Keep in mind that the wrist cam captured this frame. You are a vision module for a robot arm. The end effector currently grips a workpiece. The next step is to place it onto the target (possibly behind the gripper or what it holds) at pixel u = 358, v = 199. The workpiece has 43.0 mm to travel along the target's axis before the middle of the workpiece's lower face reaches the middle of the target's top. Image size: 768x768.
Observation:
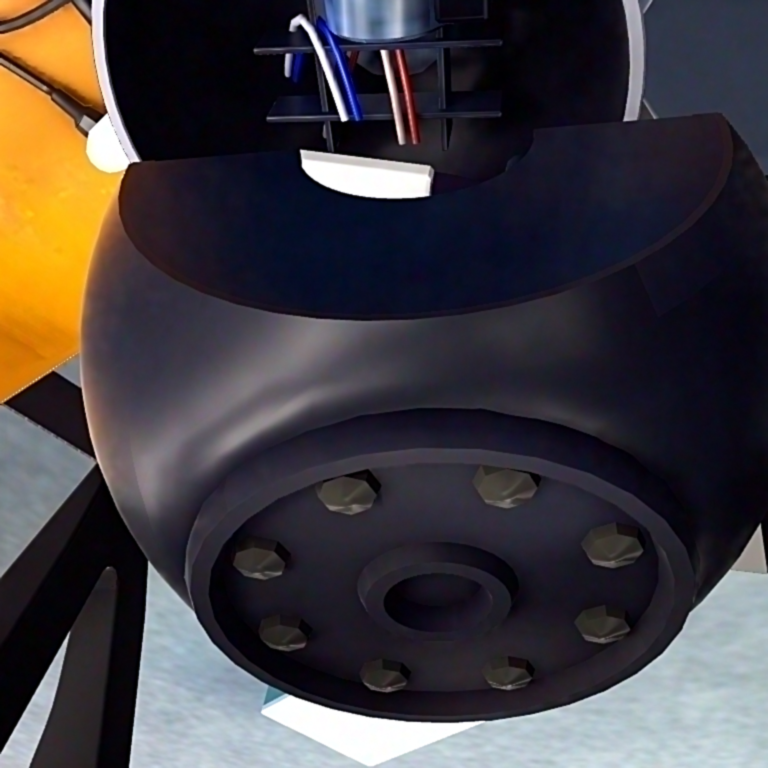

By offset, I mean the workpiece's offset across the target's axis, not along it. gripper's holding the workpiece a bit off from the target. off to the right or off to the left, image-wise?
to the right
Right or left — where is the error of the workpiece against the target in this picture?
Right
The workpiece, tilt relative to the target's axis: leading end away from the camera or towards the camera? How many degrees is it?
Away, 2°
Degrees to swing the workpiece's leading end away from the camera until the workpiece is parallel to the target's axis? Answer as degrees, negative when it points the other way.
-2
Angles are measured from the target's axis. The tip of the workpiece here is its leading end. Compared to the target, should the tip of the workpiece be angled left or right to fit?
Right.
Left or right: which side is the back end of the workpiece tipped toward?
Right
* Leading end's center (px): (433, 351)
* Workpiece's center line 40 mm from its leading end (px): (437, 562)
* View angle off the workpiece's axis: 40°
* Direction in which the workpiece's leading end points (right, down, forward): [0.03, -0.67, 0.75]
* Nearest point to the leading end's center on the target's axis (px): (314, 336)
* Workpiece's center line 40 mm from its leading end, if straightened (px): (402, 561)
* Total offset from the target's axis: 19 mm
